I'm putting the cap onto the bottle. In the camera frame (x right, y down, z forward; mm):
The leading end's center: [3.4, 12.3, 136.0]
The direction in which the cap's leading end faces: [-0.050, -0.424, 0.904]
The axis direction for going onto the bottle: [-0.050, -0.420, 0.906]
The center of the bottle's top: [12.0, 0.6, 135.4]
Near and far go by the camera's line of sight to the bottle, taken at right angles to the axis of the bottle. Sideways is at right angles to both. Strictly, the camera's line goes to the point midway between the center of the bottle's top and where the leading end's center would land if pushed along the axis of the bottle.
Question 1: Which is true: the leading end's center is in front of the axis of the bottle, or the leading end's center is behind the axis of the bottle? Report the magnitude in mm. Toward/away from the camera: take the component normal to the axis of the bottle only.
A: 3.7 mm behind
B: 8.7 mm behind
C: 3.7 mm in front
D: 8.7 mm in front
B
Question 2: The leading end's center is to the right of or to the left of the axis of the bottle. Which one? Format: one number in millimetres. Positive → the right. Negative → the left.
-11.0
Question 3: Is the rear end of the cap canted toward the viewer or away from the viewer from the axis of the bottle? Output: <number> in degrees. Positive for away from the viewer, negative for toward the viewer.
0
